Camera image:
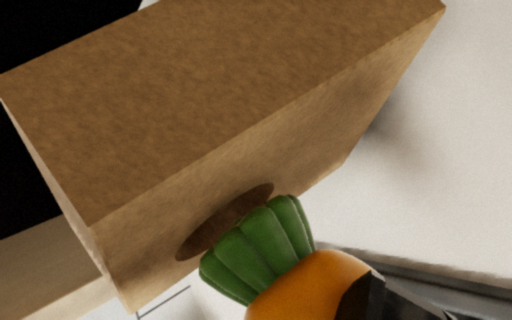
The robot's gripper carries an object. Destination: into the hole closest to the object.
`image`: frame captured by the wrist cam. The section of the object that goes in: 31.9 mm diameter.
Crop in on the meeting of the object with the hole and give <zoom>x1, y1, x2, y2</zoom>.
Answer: <zoom>100, 60, 360, 320</zoom>
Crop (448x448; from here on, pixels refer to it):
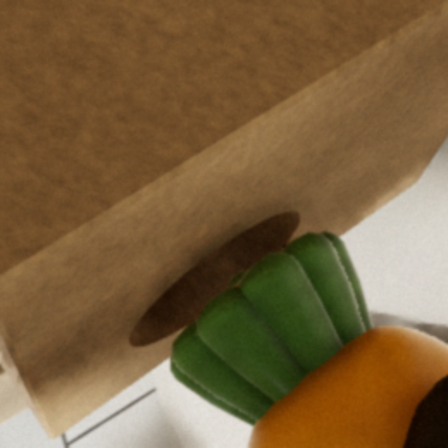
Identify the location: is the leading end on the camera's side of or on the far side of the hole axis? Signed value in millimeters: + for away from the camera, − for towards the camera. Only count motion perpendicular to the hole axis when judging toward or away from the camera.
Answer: -6.2
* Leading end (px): (234, 277)
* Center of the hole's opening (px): (217, 280)
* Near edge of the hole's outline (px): (201, 260)
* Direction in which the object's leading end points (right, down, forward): [-0.62, -0.74, 0.26]
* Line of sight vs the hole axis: 78°
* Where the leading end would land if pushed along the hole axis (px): (223, 263)
